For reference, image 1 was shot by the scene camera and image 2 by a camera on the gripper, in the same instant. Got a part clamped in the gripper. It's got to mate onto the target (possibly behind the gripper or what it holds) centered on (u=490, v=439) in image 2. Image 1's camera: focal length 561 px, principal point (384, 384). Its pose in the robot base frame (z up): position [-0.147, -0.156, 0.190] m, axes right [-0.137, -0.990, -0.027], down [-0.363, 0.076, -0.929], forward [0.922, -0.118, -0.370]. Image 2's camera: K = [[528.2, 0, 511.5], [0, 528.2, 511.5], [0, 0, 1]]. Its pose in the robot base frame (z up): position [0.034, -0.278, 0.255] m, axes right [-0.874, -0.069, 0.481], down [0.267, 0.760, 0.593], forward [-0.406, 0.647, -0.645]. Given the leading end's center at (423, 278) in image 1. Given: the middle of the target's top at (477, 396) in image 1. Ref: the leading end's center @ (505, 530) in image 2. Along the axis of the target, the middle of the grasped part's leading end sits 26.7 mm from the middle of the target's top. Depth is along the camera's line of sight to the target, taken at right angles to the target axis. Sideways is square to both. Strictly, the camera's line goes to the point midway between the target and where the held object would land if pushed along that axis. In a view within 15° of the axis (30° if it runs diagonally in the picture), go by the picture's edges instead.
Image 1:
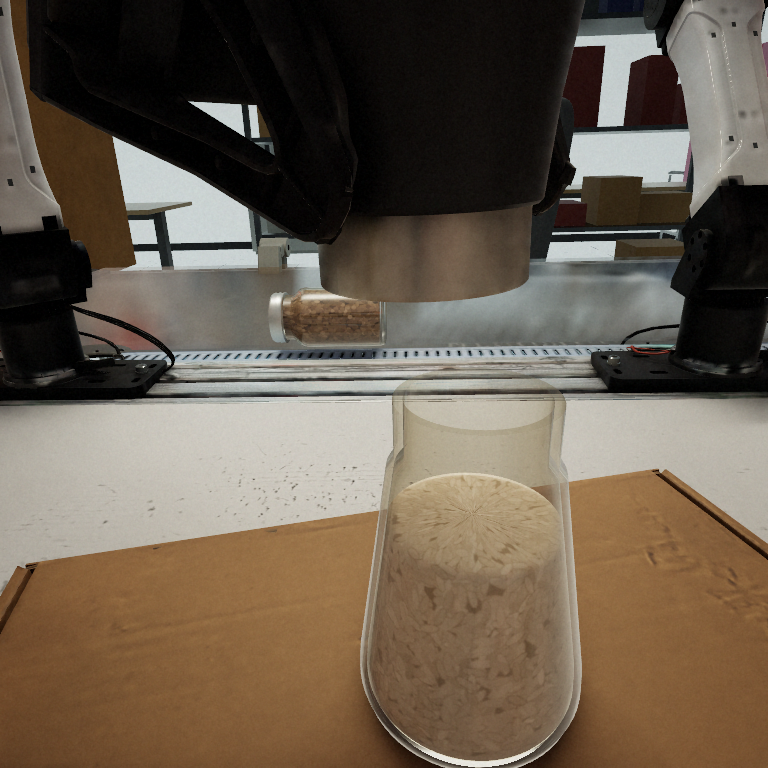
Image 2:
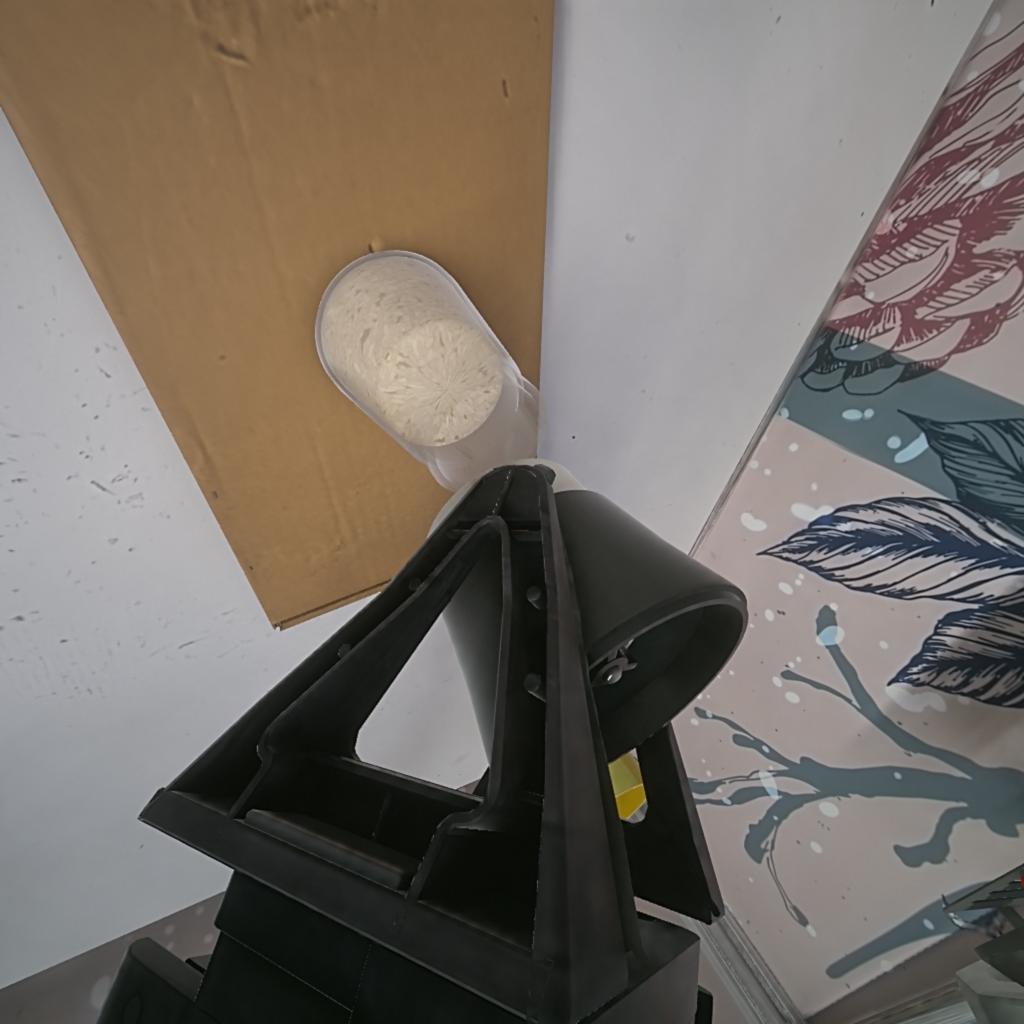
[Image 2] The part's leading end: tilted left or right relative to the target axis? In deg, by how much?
1 deg right
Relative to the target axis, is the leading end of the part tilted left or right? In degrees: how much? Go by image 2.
1 deg right
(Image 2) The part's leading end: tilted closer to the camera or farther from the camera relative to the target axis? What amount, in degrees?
1 deg closer
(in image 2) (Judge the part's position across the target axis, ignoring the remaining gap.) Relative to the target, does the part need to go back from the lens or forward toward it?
Forward toward the lens, 4.5 mm.
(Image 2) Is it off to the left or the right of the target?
left
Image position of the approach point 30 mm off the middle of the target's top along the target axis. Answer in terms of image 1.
(481, 268)
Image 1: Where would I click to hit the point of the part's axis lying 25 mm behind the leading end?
(421, 161)
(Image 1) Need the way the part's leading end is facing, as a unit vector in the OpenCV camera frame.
[0.04, 0.93, 0.37]
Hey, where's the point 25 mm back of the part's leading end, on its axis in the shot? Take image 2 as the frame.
(553, 596)
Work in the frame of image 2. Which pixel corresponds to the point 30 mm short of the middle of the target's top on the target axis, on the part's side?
(542, 497)
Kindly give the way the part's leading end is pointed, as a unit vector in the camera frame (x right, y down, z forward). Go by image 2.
[-0.48, -0.61, 0.64]
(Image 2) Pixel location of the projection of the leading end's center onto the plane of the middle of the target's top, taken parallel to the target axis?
(463, 476)
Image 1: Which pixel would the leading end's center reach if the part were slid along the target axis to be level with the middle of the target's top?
(423, 386)
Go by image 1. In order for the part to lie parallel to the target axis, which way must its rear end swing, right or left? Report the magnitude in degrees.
1 deg right
